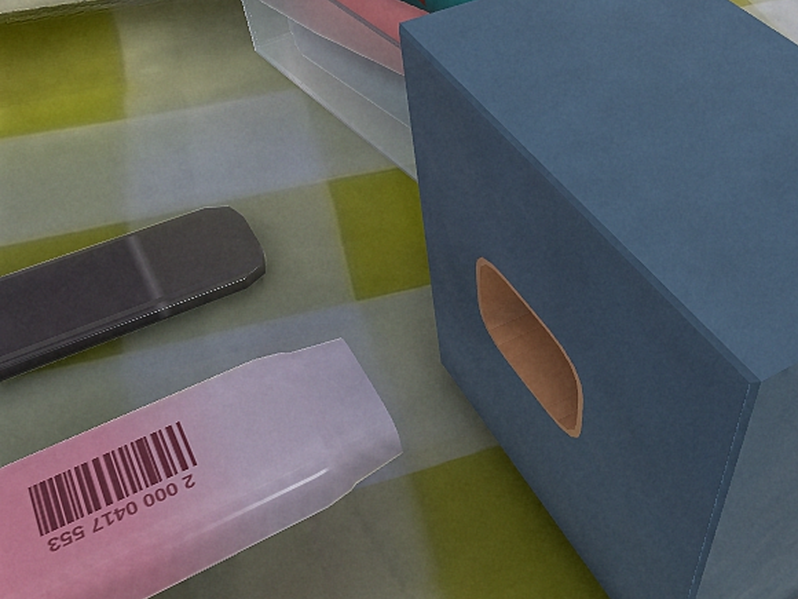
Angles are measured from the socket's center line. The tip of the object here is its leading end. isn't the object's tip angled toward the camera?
yes
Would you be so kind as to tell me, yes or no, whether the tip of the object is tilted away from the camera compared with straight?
No
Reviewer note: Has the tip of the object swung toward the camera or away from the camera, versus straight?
The tip has swung 2° toward the camera.
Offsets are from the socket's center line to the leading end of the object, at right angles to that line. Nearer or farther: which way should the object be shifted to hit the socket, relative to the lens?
Farther
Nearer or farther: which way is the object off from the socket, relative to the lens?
Nearer
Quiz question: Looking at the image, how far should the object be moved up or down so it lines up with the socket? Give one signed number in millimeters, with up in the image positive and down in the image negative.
-3.3 mm
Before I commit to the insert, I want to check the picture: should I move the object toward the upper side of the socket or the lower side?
Move it toward the lower side in the picture.
